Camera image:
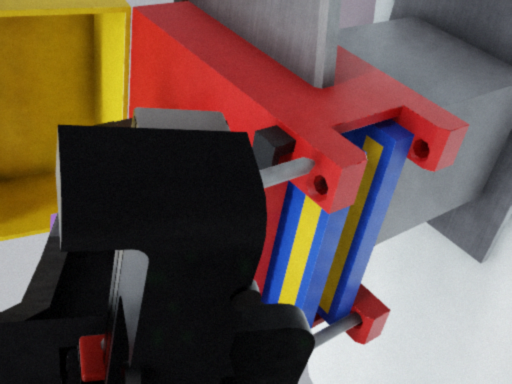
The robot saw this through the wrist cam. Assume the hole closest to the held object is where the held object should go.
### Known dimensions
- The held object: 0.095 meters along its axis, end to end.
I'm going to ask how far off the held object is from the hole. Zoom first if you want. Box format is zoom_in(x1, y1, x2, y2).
zoom_in(220, 80, 350, 210)
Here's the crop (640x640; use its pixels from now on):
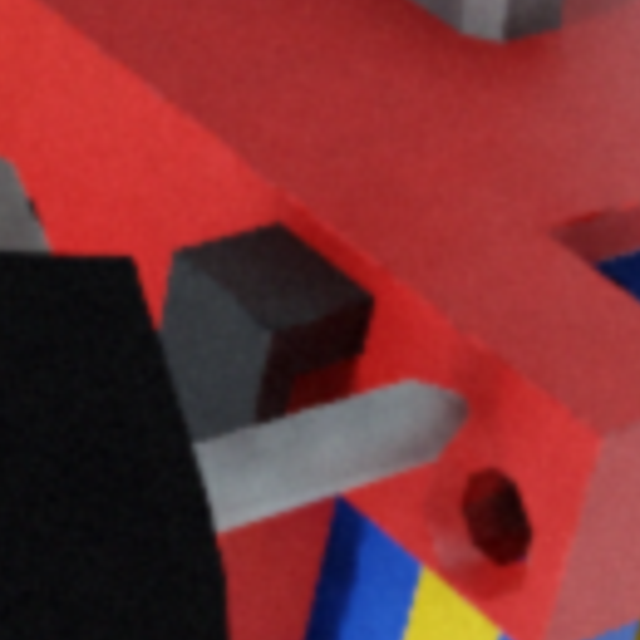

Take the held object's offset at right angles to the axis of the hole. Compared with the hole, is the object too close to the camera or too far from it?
Too close

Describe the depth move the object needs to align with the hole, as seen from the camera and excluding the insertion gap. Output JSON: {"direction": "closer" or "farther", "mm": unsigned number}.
{"direction": "farther", "mm": 4.2}

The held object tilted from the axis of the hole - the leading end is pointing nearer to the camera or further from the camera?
Further

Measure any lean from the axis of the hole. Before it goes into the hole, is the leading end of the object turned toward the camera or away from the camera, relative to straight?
away
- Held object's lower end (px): (460, 407)
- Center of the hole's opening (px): (477, 524)
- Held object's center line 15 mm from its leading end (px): (312, 454)
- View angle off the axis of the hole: 50 degrees
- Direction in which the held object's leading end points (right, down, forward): [0.75, -0.25, 0.62]
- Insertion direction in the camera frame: [0.78, -0.27, 0.56]
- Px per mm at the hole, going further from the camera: 8.7
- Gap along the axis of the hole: 1.4 mm
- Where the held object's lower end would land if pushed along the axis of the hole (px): (474, 402)
